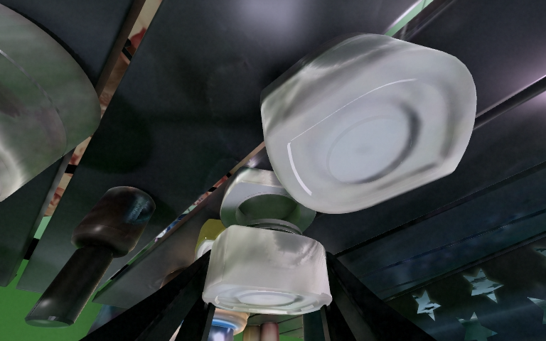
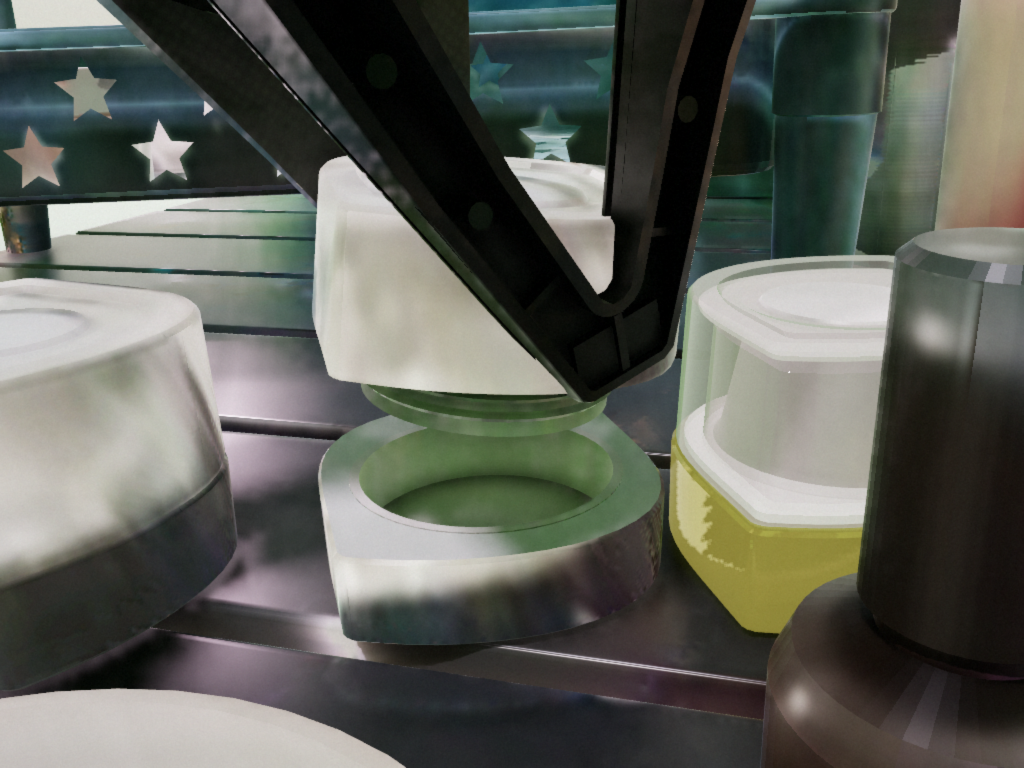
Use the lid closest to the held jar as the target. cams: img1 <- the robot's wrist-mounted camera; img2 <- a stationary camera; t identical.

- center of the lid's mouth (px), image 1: [268, 216]
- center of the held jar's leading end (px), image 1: [268, 236]
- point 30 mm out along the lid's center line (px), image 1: [270, 270]
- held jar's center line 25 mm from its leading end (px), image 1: [266, 290]
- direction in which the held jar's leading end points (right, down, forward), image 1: [0.02, -0.70, 0.71]
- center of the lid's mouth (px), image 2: [486, 465]
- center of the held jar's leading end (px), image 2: [484, 387]
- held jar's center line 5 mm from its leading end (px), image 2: [487, 354]
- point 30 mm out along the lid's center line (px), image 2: [478, 269]
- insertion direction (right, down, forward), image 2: [0.03, 0.94, 0.33]
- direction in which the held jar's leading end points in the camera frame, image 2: [-0.08, 0.93, 0.35]
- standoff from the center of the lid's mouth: 12.6 mm
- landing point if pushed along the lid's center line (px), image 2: [487, 466]
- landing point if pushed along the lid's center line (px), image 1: [267, 216]
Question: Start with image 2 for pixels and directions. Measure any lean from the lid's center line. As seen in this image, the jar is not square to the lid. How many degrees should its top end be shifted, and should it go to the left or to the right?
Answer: 6 degrees, to the left
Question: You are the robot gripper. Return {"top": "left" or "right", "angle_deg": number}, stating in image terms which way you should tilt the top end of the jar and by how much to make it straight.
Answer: {"top": "left", "angle_deg": 6}
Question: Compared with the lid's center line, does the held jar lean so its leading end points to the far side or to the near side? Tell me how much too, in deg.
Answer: far side, 1°
